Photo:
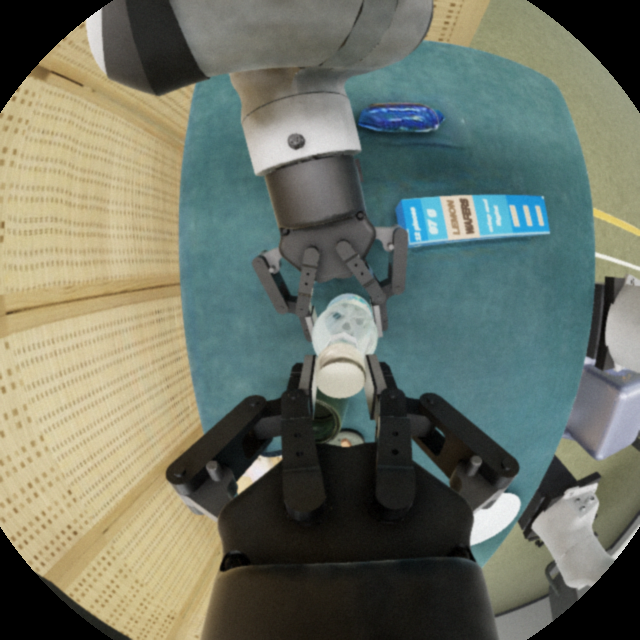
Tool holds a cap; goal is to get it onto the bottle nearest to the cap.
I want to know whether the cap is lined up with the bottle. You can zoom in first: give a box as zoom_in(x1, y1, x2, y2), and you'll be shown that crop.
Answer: zoom_in(280, 310, 380, 410)
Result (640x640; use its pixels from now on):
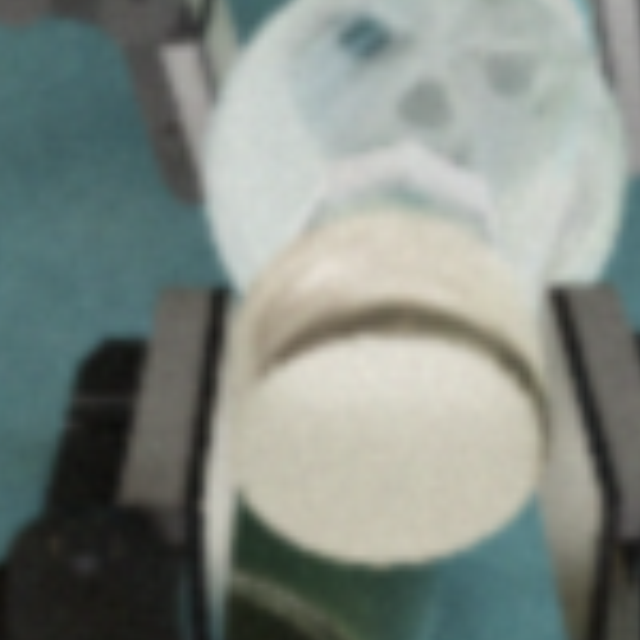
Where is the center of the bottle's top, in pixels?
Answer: (393, 285)
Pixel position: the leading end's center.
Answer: (383, 333)
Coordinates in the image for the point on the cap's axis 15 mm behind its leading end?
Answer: (389, 430)
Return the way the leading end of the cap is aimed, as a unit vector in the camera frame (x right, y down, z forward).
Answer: [0.03, -0.48, 0.88]
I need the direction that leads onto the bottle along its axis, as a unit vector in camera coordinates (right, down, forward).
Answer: [0.14, -0.19, 0.97]
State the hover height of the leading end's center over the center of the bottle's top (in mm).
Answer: 14.8 mm
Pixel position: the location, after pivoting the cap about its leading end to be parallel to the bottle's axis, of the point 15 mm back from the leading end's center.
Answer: (372, 388)
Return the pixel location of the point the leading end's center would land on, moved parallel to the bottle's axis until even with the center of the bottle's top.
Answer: (392, 287)
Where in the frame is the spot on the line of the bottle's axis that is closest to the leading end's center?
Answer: (384, 331)
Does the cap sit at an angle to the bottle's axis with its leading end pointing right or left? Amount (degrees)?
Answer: left, 9°
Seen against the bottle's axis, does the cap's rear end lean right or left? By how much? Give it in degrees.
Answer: right, 9°
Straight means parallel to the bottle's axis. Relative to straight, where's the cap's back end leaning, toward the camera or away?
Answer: It's leaning away from the camera.
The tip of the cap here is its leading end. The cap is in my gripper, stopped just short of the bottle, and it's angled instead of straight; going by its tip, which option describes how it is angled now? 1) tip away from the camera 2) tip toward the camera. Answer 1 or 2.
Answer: 2
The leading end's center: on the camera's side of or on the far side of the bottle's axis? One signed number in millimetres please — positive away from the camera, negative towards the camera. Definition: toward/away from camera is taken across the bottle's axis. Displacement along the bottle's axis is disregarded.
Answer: 0.2
